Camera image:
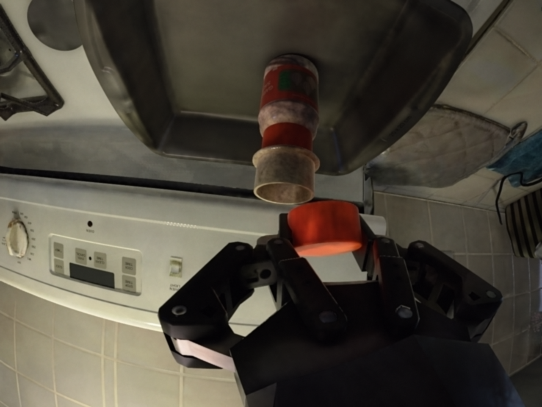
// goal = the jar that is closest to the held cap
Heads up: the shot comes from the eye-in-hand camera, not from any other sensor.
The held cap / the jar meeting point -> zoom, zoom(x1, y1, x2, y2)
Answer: zoom(180, 100, 440, 360)
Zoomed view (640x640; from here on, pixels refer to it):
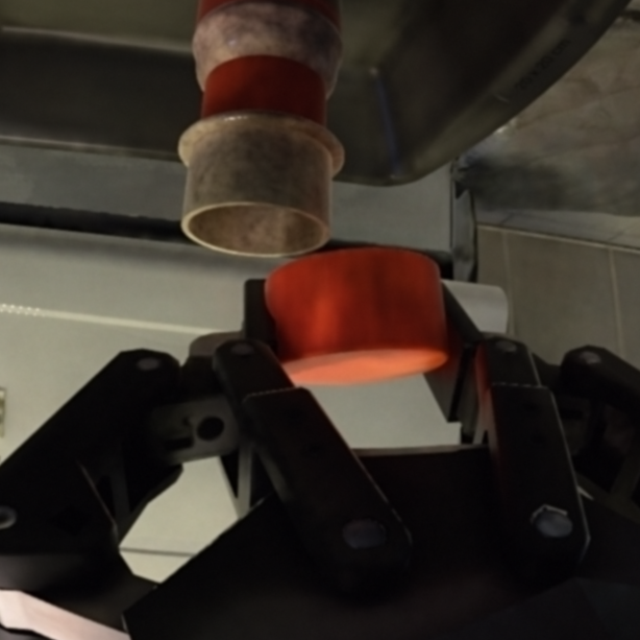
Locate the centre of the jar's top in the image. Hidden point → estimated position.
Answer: [255, 233]
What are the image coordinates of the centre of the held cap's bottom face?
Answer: [352, 279]
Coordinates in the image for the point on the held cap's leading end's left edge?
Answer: [264, 284]
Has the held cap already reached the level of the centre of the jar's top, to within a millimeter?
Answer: No
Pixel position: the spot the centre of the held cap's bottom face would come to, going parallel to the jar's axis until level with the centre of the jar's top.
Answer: [352, 233]
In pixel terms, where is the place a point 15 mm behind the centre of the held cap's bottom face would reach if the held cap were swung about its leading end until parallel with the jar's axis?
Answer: [351, 339]
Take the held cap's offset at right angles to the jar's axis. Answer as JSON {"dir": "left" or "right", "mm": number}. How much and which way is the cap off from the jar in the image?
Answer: {"dir": "right", "mm": 25}
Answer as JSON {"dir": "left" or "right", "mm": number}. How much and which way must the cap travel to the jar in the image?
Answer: {"dir": "left", "mm": 25}
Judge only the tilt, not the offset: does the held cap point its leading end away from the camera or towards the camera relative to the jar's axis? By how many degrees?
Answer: 2 deg away
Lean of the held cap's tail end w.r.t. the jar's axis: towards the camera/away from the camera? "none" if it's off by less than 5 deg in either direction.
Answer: none
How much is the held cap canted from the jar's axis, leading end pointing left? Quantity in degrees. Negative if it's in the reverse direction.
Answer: 5
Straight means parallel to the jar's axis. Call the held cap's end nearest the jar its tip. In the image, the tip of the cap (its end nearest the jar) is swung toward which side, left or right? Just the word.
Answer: left
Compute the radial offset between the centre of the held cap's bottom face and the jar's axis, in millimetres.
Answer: 25
